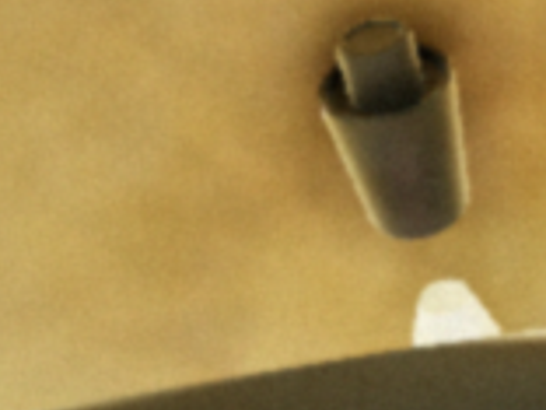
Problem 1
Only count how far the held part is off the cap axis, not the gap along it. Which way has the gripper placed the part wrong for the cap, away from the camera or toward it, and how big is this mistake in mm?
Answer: Toward the camera, 8.6 mm.

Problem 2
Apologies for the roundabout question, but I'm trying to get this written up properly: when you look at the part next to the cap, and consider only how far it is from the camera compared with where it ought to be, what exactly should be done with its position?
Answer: Move it farther from the camera

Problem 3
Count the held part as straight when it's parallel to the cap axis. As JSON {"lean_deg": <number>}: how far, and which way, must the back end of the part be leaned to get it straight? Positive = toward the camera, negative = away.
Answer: {"lean_deg": -5}

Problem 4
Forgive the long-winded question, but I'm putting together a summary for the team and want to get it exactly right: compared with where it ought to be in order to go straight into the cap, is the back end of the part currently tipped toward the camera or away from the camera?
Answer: Toward
